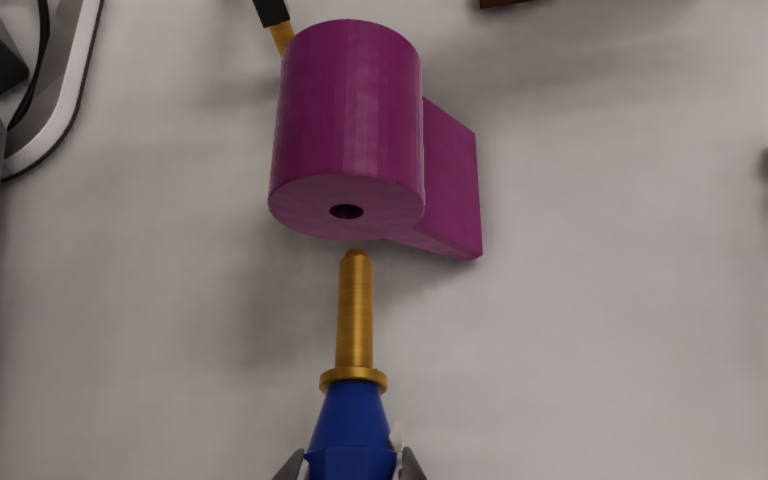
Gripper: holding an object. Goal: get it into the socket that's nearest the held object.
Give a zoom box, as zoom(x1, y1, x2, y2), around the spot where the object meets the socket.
zoom(210, 150, 480, 420)
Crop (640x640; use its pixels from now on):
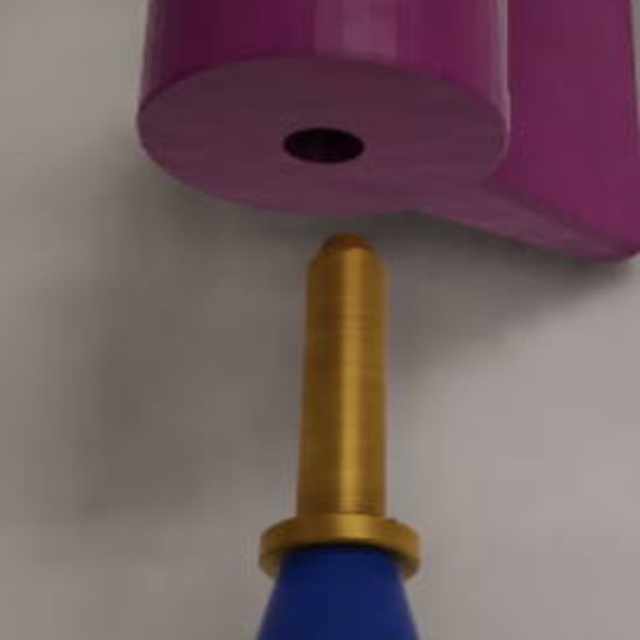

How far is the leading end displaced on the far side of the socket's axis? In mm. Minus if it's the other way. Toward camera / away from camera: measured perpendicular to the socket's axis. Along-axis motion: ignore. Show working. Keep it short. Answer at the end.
Leading end at (347, 243), socket at (323, 146)
Gap along the axis ≈ 12.5 mm
Pushed straight in, it lands at (350, 131)
Its miss has a component of 16.2 px nearer to the camera
Scale that way ≈ 4.16 px/mm
Offset = 16.2 / 4.16 = 3.9 mm
Answer: -3.9

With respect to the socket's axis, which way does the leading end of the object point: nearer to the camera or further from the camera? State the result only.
Further

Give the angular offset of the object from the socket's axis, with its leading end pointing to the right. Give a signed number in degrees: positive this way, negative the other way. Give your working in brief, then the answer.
Leading end at (347, 243)
30 mm back along its center line: (340, 534)
If it were straight, that would be at (338, 550)
The difference has a component of 1.1 px to the right
At about 11.22 px/mm, that's 1.1 / 11.22 = 0.1 mm
Its rear end leans asin(0.1 / 30) = 0° that way
Answer: 0

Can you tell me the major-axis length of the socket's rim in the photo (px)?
82

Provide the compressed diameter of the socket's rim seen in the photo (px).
35

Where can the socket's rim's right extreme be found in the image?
(364, 147)

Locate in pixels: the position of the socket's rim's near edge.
(323, 128)

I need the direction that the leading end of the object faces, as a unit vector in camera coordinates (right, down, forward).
[-0.01, -0.83, 0.55]

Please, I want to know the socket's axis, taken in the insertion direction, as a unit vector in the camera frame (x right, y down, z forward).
[0.01, -0.92, 0.39]

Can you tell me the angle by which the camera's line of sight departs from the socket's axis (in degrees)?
65
